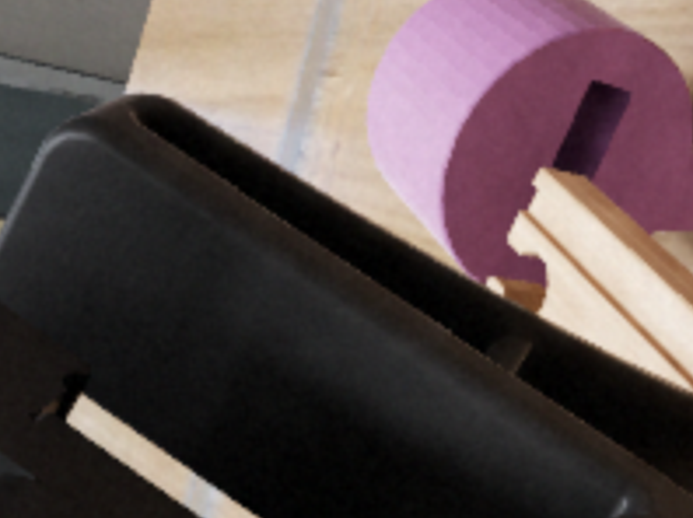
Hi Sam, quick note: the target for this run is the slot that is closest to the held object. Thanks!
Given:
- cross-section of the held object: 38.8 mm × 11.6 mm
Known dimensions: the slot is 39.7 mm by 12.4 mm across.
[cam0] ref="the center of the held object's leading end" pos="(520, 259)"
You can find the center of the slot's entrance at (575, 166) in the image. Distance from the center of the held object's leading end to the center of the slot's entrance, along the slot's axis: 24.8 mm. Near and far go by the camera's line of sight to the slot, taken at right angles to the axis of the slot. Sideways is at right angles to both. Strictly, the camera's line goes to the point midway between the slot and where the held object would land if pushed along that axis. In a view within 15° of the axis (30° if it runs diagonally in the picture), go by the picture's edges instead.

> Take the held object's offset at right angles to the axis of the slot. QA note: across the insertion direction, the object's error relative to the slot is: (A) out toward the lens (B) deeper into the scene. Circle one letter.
A
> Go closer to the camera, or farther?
Farther.
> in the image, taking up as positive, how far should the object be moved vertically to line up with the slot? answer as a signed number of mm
+21 mm
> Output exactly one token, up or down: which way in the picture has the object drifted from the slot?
down
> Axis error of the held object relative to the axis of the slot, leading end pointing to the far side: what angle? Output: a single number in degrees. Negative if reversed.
-1.1
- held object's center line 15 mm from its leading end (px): (558, 300)
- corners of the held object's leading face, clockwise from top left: (538, 164), (584, 174), (503, 350), (455, 345)
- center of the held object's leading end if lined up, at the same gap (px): (635, 218)
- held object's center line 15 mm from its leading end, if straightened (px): (558, 298)
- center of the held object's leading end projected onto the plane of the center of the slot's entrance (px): (466, 201)
